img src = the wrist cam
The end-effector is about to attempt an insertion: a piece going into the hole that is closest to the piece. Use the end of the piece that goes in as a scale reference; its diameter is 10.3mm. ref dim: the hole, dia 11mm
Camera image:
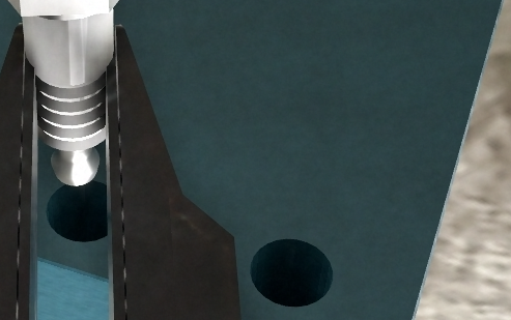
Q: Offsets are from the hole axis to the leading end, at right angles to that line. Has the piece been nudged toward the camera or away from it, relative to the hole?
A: Toward it
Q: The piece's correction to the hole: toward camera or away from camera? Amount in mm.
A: Away from camera, 5 mm.
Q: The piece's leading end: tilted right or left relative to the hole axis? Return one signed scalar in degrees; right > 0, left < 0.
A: -1
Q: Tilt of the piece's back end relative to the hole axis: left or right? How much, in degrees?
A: Right, 1°
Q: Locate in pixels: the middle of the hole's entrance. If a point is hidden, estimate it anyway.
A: (84, 210)
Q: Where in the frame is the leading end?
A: (75, 169)
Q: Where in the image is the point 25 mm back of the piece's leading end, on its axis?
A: (68, 34)
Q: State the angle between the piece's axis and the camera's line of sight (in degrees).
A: 39°
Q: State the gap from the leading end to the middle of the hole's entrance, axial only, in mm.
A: 16 mm
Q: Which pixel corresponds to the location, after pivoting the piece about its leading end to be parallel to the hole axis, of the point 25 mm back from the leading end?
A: (65, 36)
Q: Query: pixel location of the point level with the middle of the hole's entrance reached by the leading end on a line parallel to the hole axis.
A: (80, 237)
